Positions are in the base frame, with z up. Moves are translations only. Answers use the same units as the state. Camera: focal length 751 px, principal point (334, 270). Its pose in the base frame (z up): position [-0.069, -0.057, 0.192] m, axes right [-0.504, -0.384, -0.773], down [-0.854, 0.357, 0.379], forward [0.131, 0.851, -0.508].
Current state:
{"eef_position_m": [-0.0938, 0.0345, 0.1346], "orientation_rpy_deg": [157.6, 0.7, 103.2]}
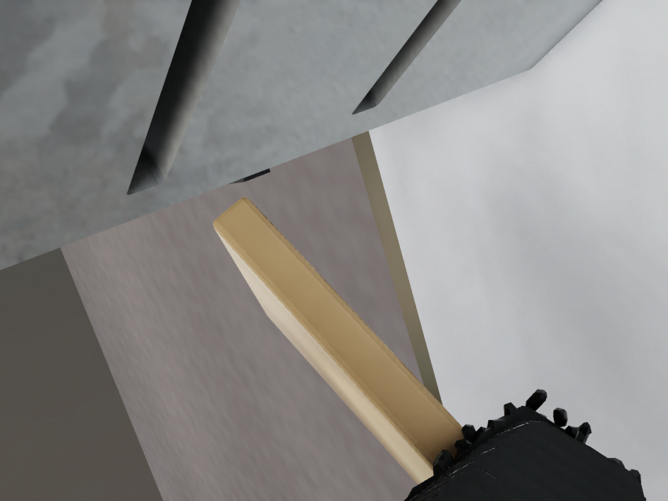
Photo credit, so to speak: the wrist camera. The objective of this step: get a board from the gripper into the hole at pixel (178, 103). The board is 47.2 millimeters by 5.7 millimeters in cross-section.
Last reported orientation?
[157.6, 0.7, 103.2]
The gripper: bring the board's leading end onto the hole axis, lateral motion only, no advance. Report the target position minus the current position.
[0.0000, -0.0228, 0.0093]
